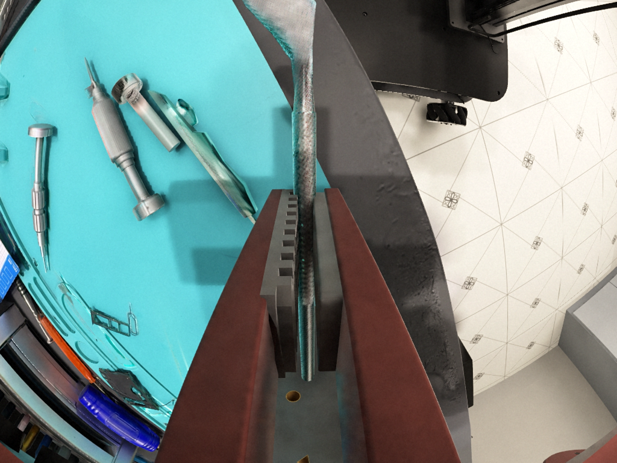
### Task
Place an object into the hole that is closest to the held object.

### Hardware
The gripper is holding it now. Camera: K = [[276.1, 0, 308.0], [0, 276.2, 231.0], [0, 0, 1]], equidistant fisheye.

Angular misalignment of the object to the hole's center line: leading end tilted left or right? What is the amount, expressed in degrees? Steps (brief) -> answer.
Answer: Leading end at (307, 377)
50 mm back along its center line: (306, 289)
If it were straight, that would be at (304, 279)
The difference has a component of 1.0 px right
At about 3.23 px/mm, that's 1.0 / 3.23 = 0.3 mm
Its rear end leans asin(0.3 / 50) = 0° that way
Final answer: 0°
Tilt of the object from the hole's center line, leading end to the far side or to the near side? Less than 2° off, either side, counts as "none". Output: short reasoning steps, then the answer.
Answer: Leading end at (307, 377)
50 mm back along its center line: (306, 289)
If it were straight, that would be at (304, 279)
The difference has a component of 8.8 px to the near side
At about 1.77 px/mm, that's 8.8 / 1.77 = 5.0 mm
Its rear end leans asin(5.0 / 50) = 6° that way, so its leading end points to the far side
Final answer: far side
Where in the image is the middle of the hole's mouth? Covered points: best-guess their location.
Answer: (293, 396)
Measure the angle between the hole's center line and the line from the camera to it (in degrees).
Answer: 34
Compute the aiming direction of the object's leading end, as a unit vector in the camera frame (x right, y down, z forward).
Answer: [0.01, 0.88, 0.47]
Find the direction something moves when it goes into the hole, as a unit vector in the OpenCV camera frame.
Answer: [0.02, 0.92, 0.38]
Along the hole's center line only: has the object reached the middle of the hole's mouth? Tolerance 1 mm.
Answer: no
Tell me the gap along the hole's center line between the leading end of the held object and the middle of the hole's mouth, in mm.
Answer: 15.3
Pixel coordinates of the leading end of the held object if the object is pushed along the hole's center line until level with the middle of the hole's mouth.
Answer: (308, 396)
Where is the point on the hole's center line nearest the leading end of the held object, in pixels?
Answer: (291, 377)
